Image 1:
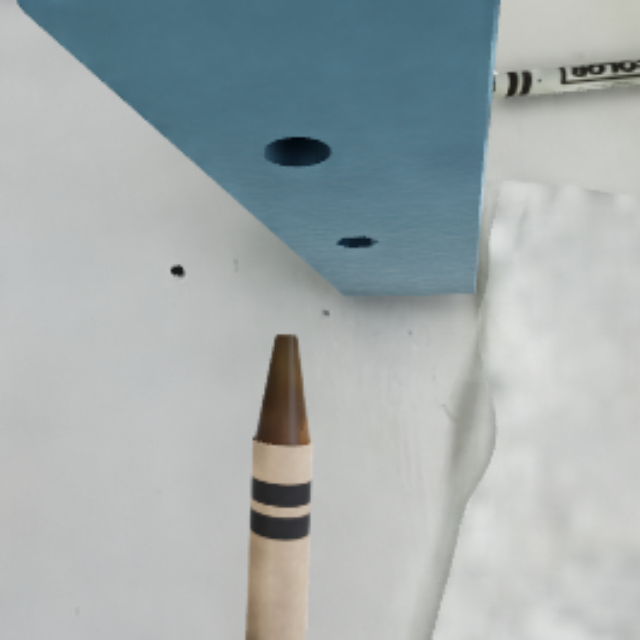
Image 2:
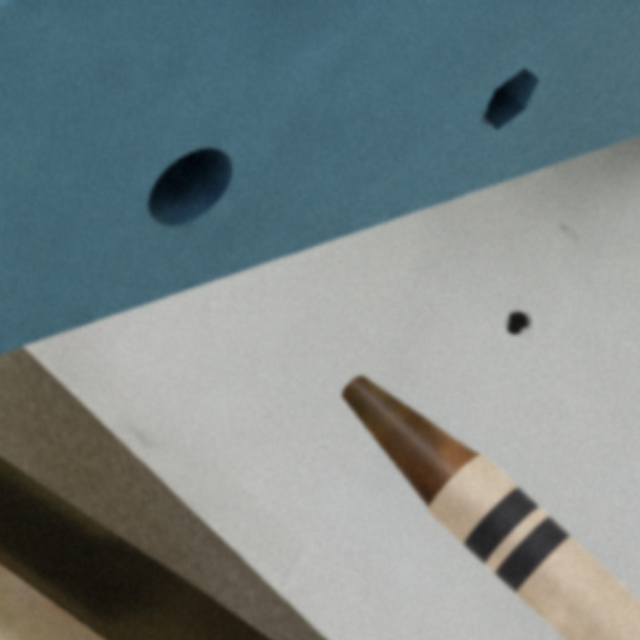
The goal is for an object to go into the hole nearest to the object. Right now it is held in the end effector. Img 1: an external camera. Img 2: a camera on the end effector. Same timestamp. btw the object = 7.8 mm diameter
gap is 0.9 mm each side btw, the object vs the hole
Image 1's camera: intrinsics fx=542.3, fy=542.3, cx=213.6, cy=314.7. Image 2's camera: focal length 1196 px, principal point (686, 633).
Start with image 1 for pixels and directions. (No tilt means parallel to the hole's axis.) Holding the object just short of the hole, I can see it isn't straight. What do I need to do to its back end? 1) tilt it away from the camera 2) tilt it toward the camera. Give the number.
2
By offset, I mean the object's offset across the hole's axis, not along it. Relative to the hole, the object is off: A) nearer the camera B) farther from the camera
A
